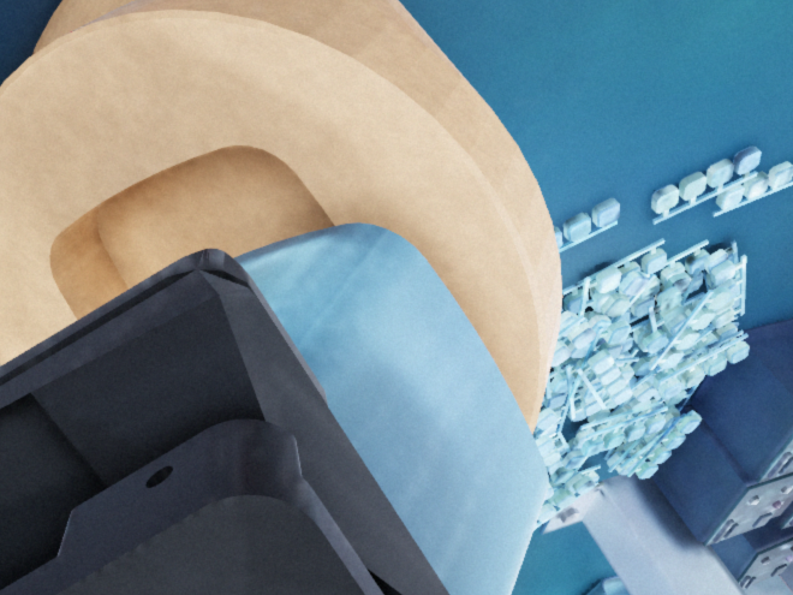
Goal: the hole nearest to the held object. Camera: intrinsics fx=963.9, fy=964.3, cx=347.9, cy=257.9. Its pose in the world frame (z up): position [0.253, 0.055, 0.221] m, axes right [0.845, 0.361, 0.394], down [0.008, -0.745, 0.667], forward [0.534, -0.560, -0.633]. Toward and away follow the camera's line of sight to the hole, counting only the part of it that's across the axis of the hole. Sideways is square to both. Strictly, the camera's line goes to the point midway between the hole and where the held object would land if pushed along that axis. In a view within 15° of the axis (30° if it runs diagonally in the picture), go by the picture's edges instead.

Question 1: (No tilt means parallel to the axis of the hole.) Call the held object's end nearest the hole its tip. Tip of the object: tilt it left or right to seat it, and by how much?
Left by 3.5°
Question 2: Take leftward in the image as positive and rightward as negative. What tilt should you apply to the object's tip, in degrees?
3.5°
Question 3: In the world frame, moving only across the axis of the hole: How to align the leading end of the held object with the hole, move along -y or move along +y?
-y
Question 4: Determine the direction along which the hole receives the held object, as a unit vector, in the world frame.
[0.70, 0.00, -0.72]
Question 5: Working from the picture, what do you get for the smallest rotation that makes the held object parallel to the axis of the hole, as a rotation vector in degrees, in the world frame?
[-4, 4, -3]
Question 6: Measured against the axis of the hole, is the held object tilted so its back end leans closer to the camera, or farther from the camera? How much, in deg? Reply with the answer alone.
5.4° farther
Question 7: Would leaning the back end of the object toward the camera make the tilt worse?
No
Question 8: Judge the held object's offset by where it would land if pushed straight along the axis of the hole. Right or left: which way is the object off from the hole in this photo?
It's off to the right.
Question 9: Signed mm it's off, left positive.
-29.6 mm
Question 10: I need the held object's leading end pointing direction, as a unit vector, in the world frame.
[0.74, 0.09, -0.66]
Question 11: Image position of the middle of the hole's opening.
(227, 325)
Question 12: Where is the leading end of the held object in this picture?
(343, 397)
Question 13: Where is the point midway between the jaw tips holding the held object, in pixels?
(240, 515)
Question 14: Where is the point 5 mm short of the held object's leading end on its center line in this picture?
(333, 412)
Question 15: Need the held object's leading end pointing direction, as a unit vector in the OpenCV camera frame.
[0.40, -0.50, 0.77]
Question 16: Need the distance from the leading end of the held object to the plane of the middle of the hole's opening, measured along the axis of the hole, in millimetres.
15.7
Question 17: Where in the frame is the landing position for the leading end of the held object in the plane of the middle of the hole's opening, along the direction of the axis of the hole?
(366, 355)
